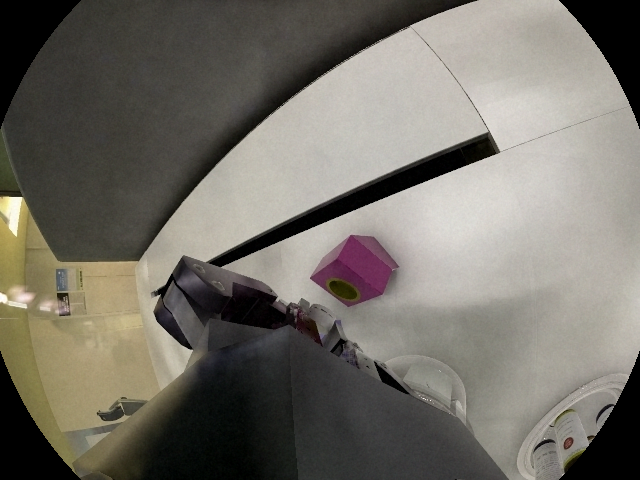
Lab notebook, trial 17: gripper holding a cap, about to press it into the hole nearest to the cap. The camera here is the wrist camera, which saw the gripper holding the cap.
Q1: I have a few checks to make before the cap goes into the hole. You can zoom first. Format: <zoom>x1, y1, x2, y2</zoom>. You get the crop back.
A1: <zoom>290, 250, 390, 350</zoom>
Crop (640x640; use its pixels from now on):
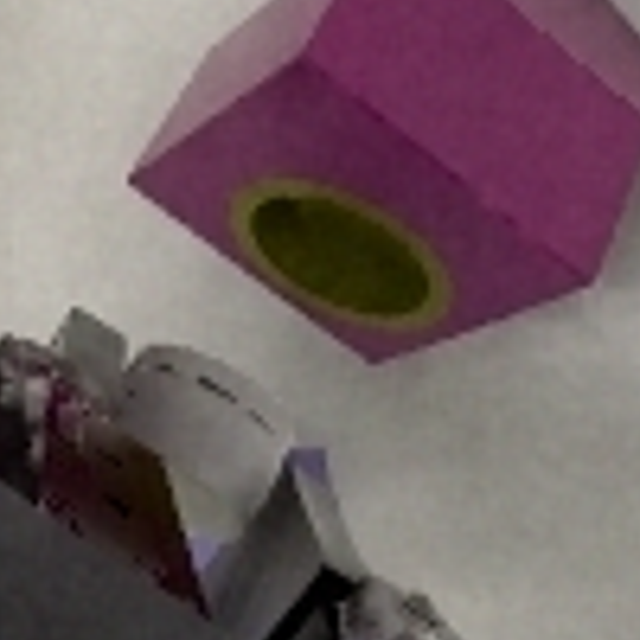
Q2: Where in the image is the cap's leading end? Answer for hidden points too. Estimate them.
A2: [212, 397]
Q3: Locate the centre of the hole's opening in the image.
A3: [338, 258]
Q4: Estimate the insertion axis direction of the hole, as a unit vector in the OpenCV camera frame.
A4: [0.46, -0.66, 0.59]
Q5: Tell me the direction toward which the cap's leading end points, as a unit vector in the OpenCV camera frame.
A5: [0.46, -0.64, 0.61]
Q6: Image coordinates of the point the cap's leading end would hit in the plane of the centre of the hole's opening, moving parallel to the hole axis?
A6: [287, 263]
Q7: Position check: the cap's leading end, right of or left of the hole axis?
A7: left
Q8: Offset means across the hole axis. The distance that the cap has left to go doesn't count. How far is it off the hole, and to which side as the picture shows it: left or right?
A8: 5.2 mm to the left
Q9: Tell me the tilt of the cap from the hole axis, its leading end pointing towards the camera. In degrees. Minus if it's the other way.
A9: -1
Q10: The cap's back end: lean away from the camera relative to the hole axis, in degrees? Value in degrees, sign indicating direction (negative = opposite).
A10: -1
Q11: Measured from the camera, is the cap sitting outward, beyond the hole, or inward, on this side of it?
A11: Outward
